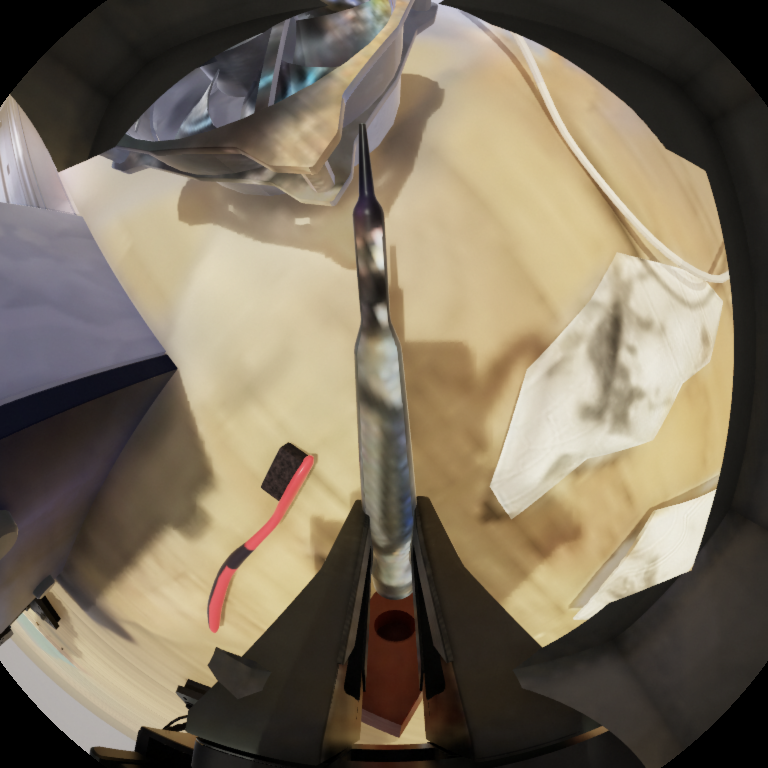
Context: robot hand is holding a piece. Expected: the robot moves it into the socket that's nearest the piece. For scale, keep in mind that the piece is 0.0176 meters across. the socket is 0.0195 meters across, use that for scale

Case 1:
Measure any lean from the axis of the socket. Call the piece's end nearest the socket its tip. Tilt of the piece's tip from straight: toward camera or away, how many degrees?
Away, 12°
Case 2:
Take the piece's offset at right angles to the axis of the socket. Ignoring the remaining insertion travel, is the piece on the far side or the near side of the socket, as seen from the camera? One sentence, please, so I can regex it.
It is on the near side.
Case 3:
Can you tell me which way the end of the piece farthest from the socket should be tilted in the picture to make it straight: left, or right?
Right
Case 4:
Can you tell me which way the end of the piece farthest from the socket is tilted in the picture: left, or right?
Left
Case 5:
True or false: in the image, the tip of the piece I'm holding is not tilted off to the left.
True
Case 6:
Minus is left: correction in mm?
0.7 mm
